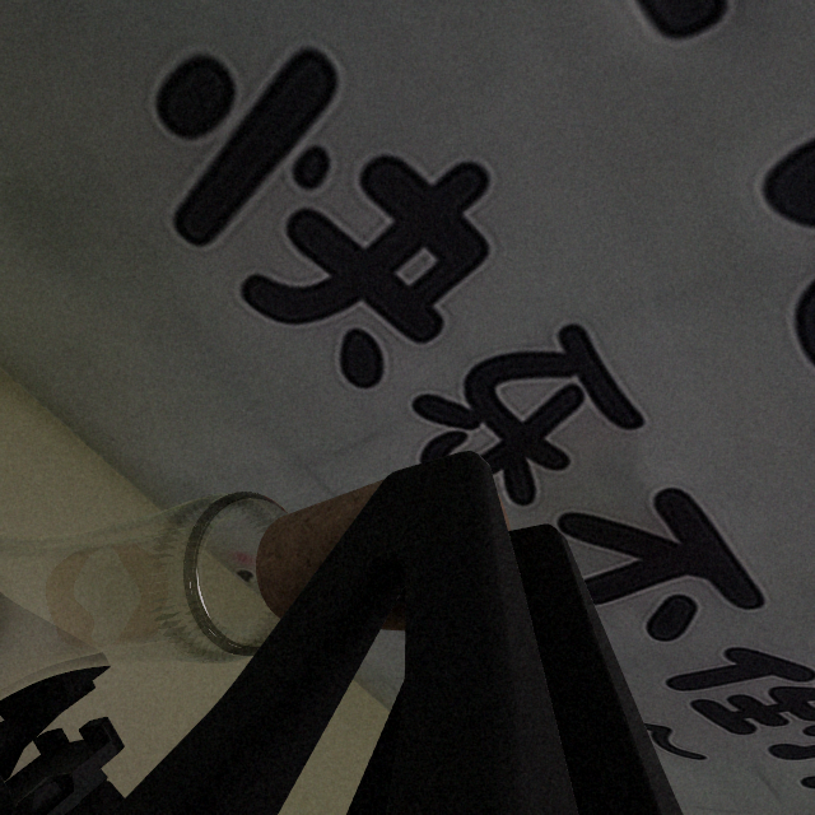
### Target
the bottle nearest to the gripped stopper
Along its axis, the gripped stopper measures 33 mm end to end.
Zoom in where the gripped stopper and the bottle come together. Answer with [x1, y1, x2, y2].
[80, 460, 400, 780]
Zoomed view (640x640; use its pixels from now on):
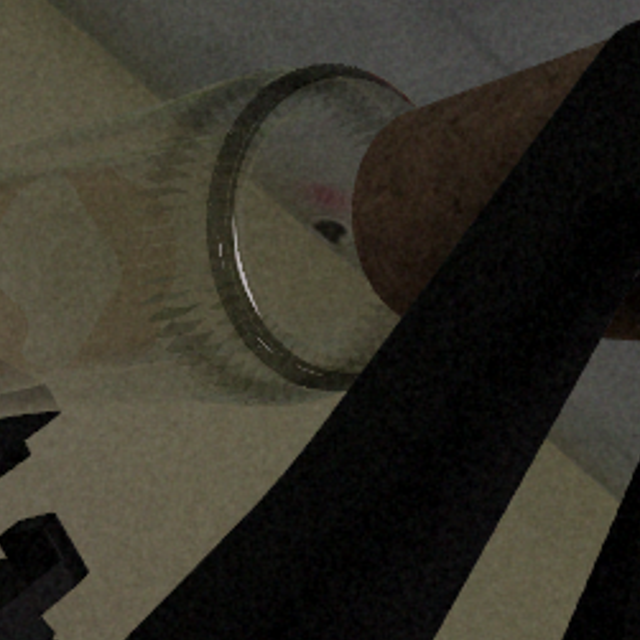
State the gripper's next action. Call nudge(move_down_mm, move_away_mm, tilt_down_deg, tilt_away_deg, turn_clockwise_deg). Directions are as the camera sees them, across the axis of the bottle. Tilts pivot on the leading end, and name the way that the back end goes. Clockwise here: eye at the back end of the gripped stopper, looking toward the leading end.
nudge(-0.7, 3.7, 0, 0, 0)
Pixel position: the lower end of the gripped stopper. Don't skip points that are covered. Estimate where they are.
(428, 216)
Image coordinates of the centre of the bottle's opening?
(354, 220)
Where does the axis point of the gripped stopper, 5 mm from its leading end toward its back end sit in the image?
(473, 209)
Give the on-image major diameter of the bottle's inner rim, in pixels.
258 px
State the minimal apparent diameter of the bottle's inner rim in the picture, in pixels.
199 px
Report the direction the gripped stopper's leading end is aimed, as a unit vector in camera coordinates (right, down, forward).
[-0.78, 0.24, 0.58]
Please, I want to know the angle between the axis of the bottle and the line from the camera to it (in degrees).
40 degrees
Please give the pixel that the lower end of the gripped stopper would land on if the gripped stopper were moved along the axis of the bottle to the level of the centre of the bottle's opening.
(320, 233)
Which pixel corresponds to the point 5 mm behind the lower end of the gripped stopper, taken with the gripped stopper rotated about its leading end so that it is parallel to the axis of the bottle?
(473, 209)
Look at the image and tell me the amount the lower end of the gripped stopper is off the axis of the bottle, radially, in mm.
3.8 mm
